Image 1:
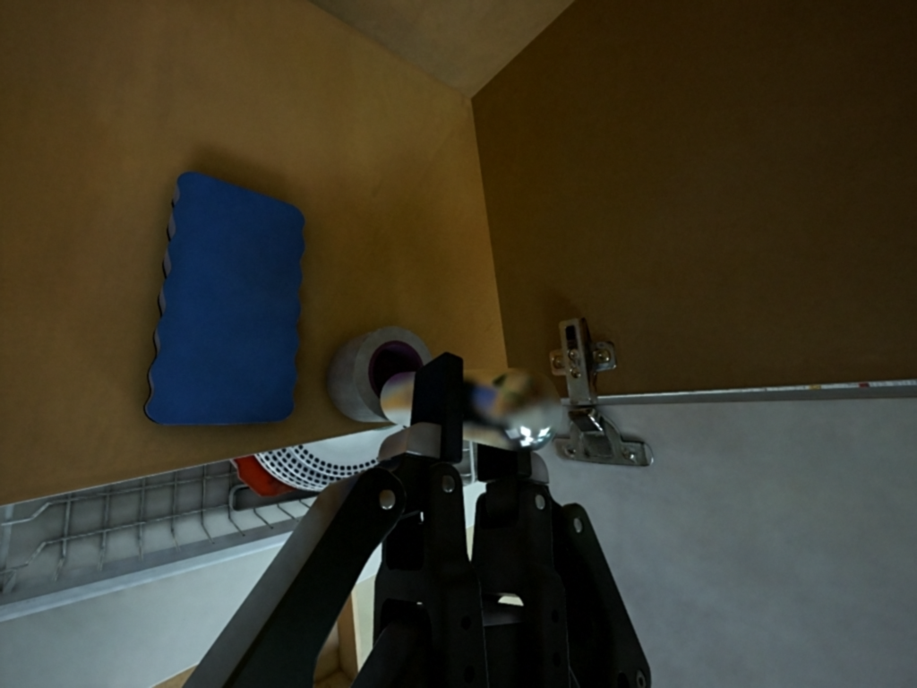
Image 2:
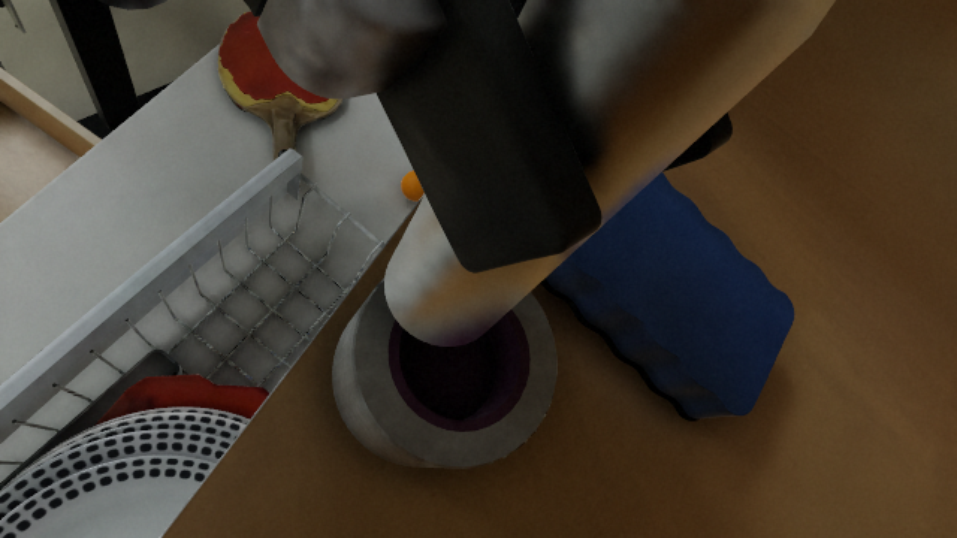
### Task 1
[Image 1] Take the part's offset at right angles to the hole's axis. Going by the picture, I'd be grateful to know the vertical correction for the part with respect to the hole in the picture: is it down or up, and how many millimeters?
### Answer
Up, 13.3 mm
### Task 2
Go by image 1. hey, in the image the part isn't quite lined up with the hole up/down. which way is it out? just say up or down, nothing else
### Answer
down
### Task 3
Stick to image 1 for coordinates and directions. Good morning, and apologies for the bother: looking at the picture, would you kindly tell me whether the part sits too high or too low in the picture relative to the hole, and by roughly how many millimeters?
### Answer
Too low, by 13.3 mm
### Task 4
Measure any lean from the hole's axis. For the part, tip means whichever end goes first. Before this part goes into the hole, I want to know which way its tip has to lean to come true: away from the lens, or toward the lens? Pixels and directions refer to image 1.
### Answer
Toward the lens
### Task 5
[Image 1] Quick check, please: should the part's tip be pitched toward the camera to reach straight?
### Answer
Yes
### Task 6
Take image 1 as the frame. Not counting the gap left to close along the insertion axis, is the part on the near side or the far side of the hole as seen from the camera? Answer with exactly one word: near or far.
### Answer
near
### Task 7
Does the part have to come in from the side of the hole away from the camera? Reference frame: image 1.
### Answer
No
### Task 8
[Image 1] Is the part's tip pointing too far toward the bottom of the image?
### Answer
No
